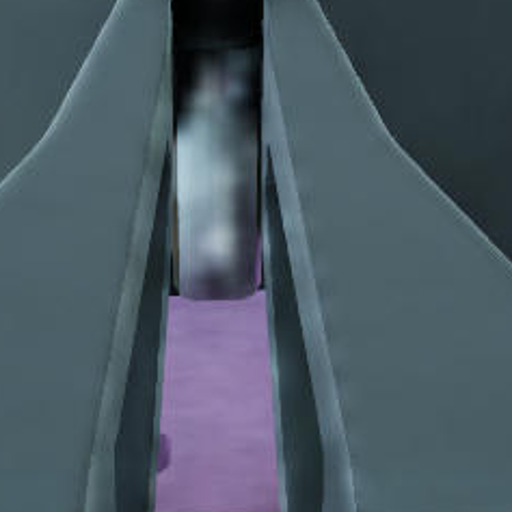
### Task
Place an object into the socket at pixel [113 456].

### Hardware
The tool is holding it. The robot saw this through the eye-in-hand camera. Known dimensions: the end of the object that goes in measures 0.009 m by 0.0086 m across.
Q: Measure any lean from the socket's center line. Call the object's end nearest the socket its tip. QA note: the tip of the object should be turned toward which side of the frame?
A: Right
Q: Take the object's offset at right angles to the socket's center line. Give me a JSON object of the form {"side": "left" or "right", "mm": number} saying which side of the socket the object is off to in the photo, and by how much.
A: {"side": "right", "mm": 11.8}
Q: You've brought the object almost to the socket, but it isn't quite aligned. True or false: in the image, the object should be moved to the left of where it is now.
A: True
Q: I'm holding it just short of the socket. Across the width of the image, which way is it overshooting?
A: To the right.
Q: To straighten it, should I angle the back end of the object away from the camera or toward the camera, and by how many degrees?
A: Away from the camera, 28 degrees
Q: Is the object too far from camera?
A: No
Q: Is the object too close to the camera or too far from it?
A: Too close
